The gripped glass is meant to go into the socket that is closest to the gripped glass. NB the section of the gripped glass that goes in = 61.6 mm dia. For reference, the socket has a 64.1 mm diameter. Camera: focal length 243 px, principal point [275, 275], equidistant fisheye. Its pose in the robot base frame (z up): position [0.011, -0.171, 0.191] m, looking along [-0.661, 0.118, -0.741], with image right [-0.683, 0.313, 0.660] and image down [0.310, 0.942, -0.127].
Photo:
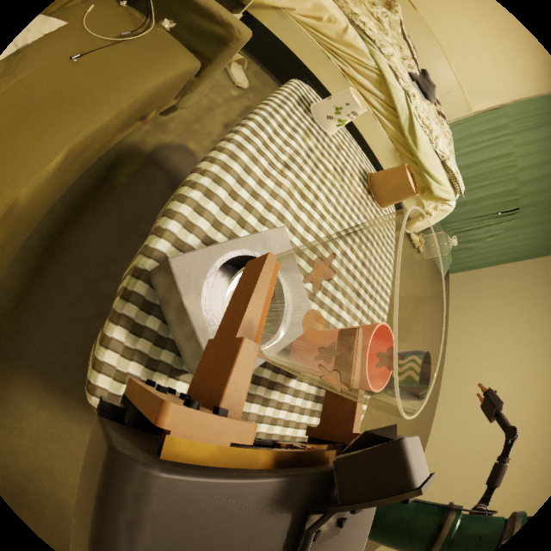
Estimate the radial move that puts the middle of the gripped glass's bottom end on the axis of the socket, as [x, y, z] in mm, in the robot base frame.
[-6.7, -2.1, 0.0]

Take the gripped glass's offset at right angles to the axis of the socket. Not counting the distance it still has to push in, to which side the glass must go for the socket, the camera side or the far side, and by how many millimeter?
To the far side, 5.6 mm.

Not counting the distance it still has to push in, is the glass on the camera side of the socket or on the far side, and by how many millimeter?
On the camera side, 5.6 mm.

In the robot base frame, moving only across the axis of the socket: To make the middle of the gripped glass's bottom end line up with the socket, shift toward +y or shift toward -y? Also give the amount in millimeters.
-y, 2.1 mm

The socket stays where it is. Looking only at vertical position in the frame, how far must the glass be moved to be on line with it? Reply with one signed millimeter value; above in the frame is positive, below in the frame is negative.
+4.2 mm

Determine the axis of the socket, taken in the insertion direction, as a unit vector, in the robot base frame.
[0.00, 0.00, -1.00]

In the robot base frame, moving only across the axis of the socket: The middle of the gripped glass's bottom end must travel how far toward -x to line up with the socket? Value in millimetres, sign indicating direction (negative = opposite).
6.7
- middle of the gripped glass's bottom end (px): [259, 307]
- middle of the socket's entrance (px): [250, 301]
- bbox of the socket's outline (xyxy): [207, 255, 284, 348]
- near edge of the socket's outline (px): [207, 303]
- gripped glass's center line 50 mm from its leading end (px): [326, 311]
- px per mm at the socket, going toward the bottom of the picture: 1.5
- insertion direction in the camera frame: [-0.66, 0.13, 0.74]
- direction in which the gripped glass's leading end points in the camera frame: [-0.66, 0.06, 0.75]
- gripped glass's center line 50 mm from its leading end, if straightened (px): [326, 304]
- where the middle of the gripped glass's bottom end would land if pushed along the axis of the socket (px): [244, 308]
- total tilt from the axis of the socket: 4°
